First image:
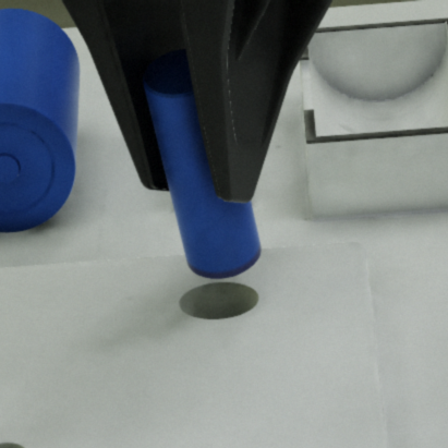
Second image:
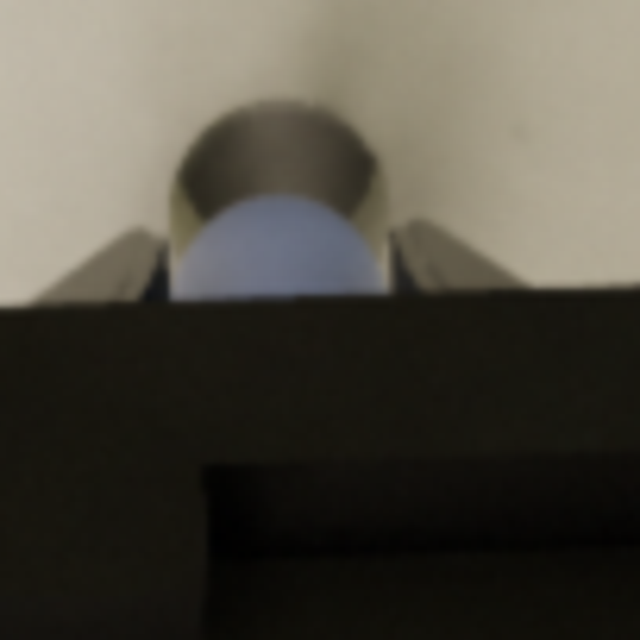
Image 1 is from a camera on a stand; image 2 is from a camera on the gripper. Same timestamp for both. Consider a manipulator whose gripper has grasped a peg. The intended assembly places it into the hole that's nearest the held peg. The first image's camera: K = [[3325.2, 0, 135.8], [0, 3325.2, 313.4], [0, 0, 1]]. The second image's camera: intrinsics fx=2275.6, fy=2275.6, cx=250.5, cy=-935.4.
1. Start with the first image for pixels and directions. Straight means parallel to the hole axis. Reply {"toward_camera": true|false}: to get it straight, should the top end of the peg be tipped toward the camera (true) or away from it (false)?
{"toward_camera": false}

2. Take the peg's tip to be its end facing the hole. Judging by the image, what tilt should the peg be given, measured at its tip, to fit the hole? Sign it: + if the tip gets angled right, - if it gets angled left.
-6°

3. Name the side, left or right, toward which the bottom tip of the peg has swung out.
right

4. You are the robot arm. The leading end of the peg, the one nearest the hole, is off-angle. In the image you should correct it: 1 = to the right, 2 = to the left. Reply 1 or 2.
2

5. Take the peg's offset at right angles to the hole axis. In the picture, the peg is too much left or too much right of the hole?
Too much right

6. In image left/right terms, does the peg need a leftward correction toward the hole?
Yes

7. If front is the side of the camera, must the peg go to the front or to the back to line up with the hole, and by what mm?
To the front, 3.0 mm.

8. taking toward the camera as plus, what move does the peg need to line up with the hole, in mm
+3.0 mm
